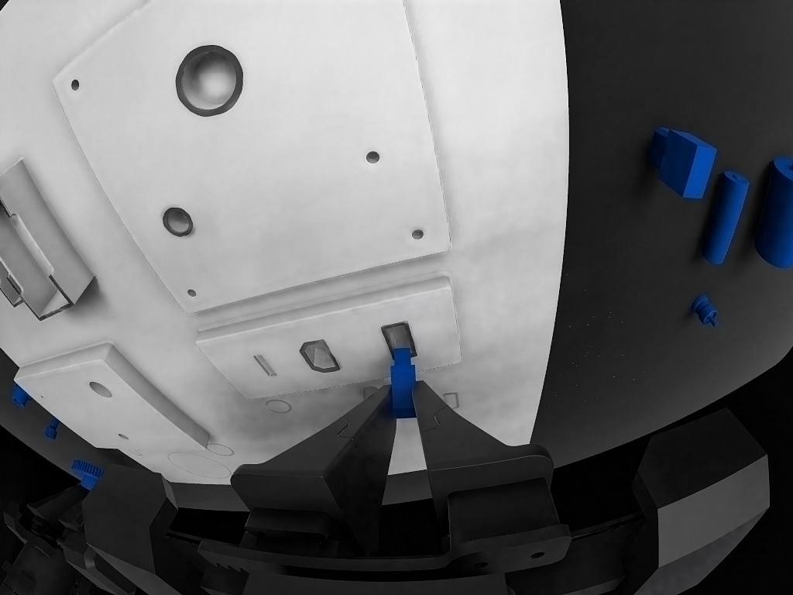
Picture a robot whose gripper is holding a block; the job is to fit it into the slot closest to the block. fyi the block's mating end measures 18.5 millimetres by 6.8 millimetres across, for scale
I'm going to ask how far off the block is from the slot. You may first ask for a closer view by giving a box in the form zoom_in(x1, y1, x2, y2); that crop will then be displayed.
zoom_in(330, 310, 470, 450)
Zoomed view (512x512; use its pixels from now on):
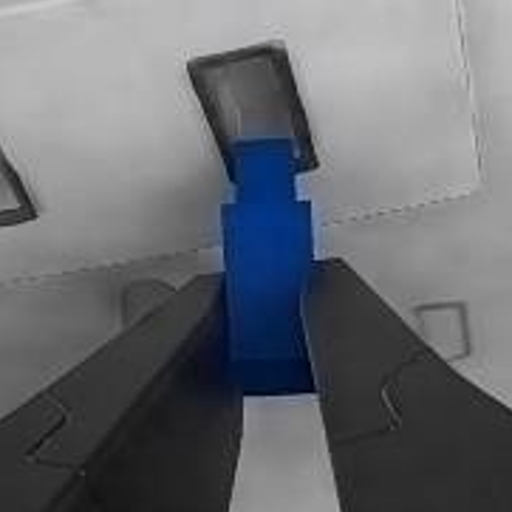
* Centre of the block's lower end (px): (265, 183)
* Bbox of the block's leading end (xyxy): [233, 137, 294, 225]
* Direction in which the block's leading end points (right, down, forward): [-0.03, -0.72, 0.70]
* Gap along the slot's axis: 2.4 mm
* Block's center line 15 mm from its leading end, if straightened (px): (277, 286)
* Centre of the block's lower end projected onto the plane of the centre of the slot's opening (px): (263, 168)
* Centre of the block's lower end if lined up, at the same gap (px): (258, 133)
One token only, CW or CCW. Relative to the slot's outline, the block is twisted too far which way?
CW
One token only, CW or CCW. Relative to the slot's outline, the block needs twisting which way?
CCW
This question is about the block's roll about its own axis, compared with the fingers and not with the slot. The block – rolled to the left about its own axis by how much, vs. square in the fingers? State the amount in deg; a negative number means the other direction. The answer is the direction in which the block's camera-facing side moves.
-8
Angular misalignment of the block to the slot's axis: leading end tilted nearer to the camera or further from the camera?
Nearer
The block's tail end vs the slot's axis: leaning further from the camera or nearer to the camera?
Further
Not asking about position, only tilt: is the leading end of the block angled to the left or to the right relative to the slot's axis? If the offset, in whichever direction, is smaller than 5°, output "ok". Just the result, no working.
ok
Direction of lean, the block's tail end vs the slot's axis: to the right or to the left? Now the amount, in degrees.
3° left
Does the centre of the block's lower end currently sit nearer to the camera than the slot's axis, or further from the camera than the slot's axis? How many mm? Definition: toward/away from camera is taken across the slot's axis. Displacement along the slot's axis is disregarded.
9.6 mm further
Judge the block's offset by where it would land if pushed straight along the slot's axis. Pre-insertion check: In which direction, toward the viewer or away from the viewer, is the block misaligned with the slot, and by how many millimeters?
Away from the viewer, 9.6 mm
